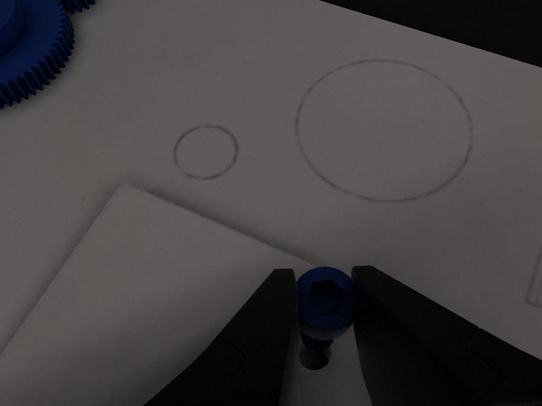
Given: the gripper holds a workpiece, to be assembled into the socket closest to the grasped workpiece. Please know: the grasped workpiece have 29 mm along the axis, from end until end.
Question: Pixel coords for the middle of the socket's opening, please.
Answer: (313, 352)

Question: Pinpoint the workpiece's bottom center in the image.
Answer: (317, 333)

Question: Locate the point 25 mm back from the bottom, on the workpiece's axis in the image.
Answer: (324, 302)

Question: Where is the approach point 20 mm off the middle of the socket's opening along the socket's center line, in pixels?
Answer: (316, 331)

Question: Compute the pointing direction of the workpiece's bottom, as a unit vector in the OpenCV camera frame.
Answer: [0.02, 0.46, 0.89]

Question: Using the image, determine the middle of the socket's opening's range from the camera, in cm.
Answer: 14.5 cm

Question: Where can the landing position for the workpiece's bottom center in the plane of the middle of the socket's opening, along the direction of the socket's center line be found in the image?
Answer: (315, 346)

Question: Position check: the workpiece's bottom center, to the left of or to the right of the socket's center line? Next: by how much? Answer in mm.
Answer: Right, 0.6 mm

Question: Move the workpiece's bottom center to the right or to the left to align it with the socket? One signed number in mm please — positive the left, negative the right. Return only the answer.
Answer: 0.6

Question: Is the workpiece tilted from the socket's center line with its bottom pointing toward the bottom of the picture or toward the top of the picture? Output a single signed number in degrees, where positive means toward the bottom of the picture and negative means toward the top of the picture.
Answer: -1

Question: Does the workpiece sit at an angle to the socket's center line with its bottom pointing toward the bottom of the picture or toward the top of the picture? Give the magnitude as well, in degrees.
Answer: Up, 1 degree

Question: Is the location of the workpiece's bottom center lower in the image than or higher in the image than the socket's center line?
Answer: Higher
